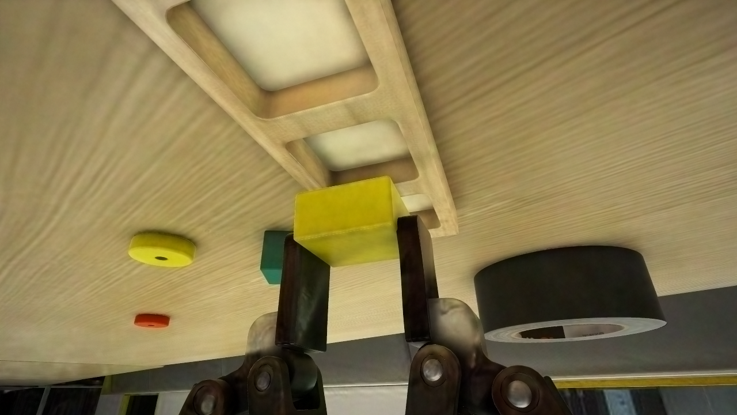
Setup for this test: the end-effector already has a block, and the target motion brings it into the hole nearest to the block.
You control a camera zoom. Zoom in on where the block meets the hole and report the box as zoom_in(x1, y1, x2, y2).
zoom_in(260, 70, 500, 310)
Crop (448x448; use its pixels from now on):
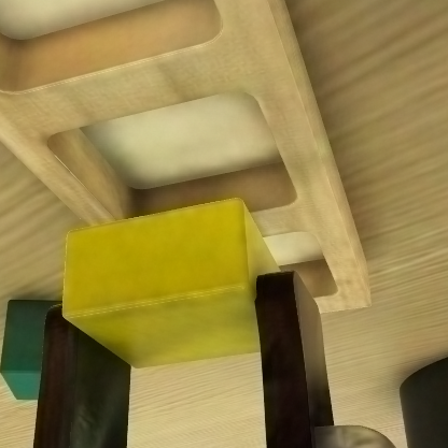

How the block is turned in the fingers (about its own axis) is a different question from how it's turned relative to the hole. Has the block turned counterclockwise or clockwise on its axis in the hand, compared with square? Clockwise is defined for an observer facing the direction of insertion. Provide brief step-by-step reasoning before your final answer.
Across its leading end, its midline runs from [103, 265] to [264, 236]
Square in the fingers, that would run from [104, 266] to [263, 234]
So it's rolled about 2° clockwise
=> clockwise

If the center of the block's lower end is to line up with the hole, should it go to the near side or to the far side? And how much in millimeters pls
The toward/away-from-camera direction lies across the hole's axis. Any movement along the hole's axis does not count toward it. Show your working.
Leading end at [181, 251], hole at [180, 173]
Gap along the axis ≈ 16.1 mm
Pushed straight in, it lands at [181, 178]
Its miss has a component of 4.6 px to the far side
Scale that way ≈ 2.83 px/mm
Offset = 4.6 / 2.83 = 1.6 mm
=> near side, 1.6 mm
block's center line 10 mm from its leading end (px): [182, 300]
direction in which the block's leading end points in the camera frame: [-0.03, -0.89, 0.45]
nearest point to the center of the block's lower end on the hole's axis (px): [180, 247]
